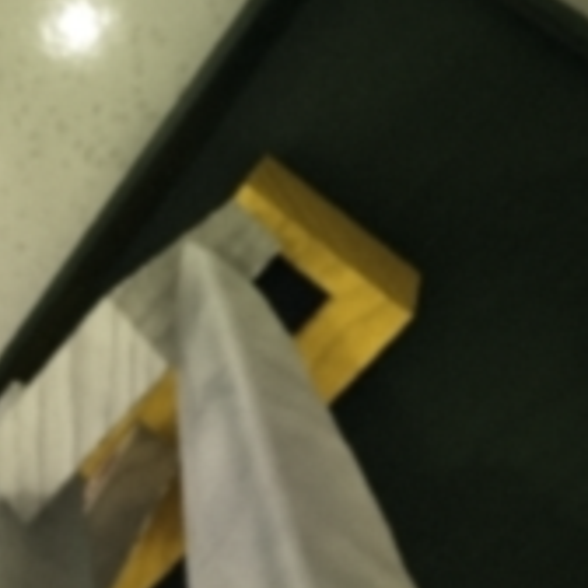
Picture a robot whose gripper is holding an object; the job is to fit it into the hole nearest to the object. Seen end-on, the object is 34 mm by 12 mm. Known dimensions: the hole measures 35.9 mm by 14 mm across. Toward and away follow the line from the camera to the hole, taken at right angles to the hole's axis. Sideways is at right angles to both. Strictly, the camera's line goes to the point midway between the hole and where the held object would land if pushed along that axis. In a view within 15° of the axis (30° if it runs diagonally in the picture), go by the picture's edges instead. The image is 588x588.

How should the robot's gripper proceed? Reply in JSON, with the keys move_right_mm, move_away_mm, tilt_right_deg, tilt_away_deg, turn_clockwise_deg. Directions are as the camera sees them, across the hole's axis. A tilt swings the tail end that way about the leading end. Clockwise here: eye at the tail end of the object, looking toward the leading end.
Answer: {"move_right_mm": 13.1, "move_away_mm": 16.0, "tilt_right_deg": 5, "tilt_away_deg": 8, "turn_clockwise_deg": -3}
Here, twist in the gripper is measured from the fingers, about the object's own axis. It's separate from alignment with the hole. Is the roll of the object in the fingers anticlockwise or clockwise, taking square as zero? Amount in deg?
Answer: 12° anticlockwise
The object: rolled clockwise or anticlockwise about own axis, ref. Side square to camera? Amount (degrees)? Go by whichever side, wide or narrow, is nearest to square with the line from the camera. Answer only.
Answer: 4° anticlockwise
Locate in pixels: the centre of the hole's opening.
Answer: x=255, y=330
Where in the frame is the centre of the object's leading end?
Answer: x=204, y=281
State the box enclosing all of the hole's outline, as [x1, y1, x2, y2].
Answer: [184, 250, 333, 406]
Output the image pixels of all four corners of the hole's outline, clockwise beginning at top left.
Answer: x=275, y=250, x=333, y=298, x=237, y=406, x=184, y=359
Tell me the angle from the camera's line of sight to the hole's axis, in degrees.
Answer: 35
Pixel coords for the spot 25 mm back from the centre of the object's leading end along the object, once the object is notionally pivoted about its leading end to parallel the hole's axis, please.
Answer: x=155, y=355
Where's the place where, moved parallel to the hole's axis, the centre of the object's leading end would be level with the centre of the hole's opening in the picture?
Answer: x=233, y=238
